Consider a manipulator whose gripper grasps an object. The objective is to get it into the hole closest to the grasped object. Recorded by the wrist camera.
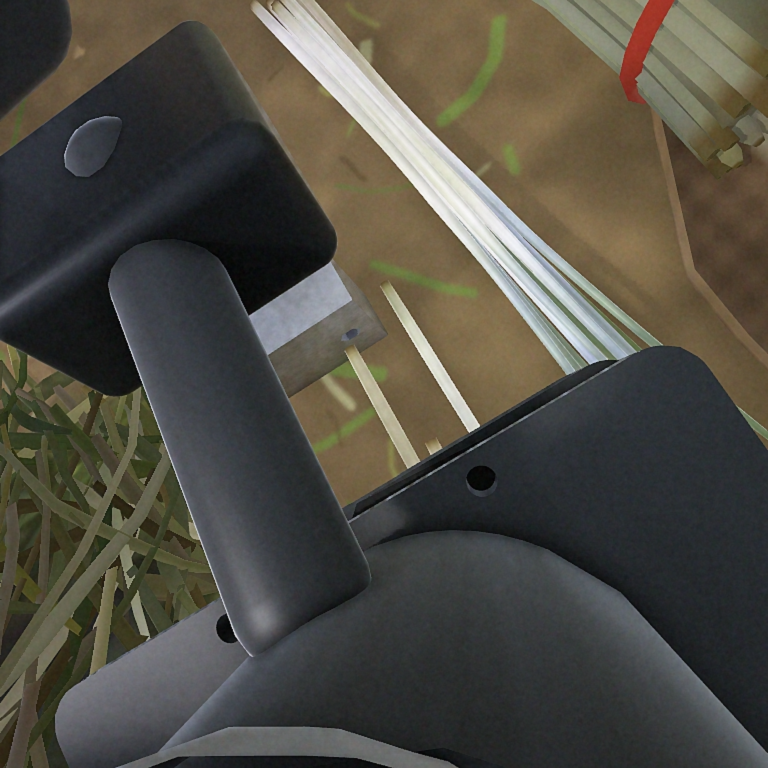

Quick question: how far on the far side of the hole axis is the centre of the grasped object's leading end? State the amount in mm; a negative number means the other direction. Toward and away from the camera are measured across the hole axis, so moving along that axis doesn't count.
+4

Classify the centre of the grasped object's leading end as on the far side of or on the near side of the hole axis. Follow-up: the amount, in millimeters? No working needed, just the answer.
Far side, 4 mm

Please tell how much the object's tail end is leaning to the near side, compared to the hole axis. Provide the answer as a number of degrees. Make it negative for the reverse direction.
-1

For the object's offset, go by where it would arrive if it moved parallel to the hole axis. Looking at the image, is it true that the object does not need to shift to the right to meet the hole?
No
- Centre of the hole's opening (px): [350, 334]
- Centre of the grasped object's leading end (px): [349, 347]
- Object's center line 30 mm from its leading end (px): [391, 420]
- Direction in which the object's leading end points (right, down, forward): [-0.49, -0.84, 0.24]
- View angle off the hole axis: 69°
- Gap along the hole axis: 2 mm
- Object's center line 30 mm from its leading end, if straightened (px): [390, 420]
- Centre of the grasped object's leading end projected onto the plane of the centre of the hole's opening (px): [346, 342]
